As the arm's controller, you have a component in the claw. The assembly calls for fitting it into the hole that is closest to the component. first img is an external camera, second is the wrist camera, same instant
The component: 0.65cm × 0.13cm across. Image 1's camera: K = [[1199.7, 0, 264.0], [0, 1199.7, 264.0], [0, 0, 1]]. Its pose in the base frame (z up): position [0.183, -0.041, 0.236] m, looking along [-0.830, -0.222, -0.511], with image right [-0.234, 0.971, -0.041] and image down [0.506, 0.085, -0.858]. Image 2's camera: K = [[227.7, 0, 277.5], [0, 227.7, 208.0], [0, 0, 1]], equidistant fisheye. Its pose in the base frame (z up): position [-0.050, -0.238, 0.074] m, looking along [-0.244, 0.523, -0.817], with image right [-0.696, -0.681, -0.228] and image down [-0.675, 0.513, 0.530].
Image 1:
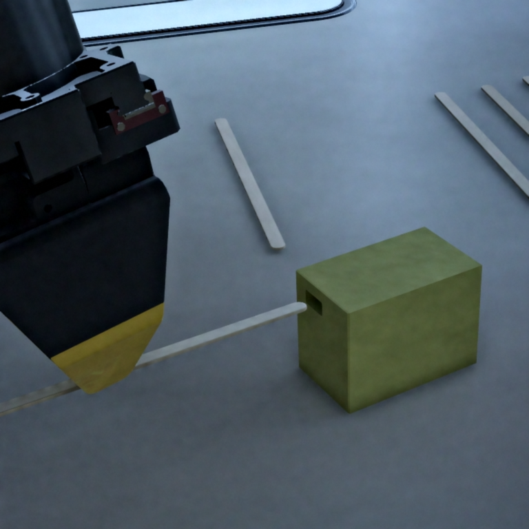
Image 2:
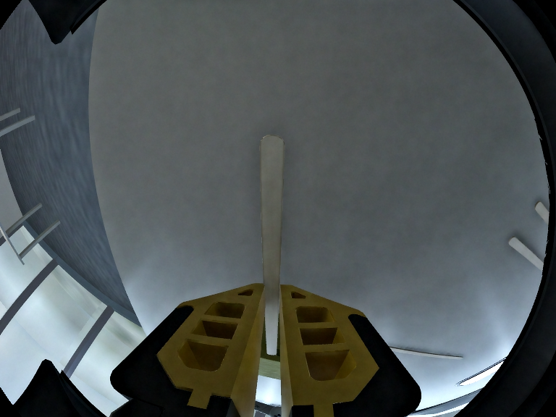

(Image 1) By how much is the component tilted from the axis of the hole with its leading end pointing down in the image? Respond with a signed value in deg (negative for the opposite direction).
0.3
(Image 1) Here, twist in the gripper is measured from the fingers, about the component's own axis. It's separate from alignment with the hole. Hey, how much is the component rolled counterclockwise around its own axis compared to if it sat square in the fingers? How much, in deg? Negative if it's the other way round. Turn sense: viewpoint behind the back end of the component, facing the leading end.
-2.4
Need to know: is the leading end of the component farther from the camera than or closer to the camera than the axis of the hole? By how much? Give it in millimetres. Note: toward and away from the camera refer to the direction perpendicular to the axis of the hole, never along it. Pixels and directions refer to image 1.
Closer, 7.9 mm
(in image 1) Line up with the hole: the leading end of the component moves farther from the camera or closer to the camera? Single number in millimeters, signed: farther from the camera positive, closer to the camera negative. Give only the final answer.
7.9
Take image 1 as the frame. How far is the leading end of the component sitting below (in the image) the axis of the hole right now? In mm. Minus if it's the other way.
-0.3
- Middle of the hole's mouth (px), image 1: (313, 302)
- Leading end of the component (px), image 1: (305, 304)
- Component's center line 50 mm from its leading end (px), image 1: (169, 351)
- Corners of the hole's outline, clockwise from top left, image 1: (305, 289), (322, 303), (322, 316), (305, 302)
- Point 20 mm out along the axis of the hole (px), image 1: (263, 320)
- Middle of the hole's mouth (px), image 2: (281, 353)
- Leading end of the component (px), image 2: (271, 354)
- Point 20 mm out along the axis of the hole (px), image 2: (282, 343)
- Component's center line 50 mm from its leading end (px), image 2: (271, 321)
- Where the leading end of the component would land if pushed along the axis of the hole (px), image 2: (271, 357)
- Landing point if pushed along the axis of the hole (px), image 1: (323, 298)
